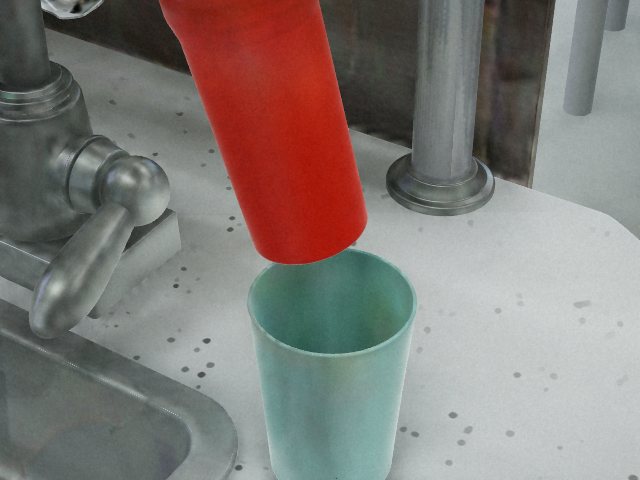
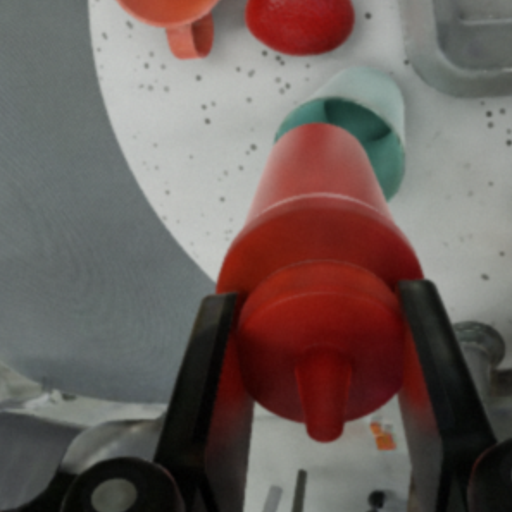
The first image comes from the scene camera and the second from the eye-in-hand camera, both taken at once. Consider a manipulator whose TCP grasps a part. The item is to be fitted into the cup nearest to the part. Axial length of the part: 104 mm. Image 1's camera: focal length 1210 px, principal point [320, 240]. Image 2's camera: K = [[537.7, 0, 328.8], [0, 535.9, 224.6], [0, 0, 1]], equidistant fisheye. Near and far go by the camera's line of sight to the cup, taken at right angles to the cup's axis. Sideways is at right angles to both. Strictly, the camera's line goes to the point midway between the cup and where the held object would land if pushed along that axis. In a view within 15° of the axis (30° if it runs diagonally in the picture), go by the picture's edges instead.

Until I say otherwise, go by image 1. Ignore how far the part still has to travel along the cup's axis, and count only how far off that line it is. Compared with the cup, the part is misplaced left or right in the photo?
Left
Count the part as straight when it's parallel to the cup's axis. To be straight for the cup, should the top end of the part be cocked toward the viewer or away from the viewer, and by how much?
Toward the viewer, 4°
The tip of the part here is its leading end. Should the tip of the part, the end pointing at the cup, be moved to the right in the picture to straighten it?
No
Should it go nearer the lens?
No
